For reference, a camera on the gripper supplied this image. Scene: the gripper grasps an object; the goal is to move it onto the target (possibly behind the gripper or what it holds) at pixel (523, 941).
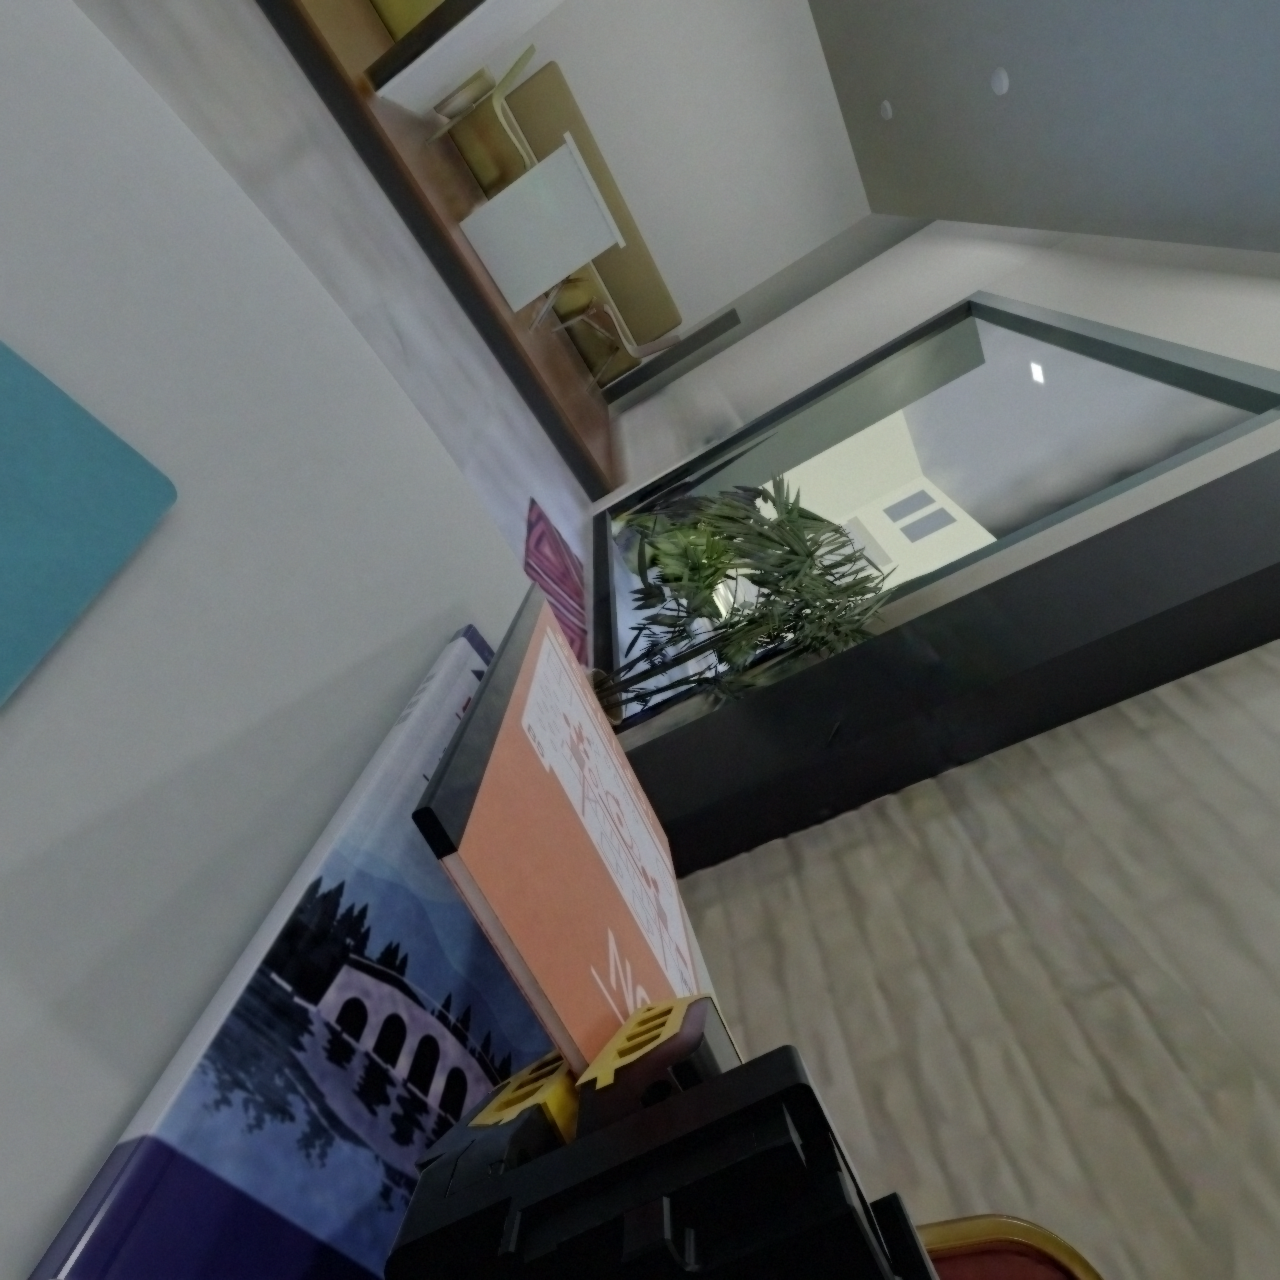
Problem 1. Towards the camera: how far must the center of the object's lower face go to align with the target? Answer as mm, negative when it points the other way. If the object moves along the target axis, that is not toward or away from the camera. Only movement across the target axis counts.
7.8
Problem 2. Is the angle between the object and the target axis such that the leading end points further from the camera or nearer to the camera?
Nearer
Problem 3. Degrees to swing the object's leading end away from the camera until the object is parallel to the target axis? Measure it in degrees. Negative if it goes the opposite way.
13
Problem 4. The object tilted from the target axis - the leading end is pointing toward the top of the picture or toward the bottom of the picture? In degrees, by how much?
Down, 2°
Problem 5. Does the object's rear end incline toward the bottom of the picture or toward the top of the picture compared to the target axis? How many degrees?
Up, 2°
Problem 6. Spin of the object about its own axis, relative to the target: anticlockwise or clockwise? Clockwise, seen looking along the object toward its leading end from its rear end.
Clockwise
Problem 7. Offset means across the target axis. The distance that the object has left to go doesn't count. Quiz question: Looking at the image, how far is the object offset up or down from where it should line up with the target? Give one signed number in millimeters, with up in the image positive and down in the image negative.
+26.2 mm
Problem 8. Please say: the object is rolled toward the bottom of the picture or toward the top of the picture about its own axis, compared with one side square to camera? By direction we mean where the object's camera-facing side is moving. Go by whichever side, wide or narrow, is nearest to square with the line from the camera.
Down
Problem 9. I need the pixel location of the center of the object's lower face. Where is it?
x=605, y=834
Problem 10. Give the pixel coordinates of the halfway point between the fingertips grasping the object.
x=636, y=1039
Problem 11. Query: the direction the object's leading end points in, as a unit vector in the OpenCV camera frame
[-0.91, 0.42, 0.04]
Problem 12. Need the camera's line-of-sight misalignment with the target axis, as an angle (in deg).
57°
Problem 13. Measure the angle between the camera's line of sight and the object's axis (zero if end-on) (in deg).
78°
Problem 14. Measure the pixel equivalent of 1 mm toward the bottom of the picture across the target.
2.7
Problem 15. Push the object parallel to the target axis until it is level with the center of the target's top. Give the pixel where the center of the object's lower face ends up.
x=514, y=873
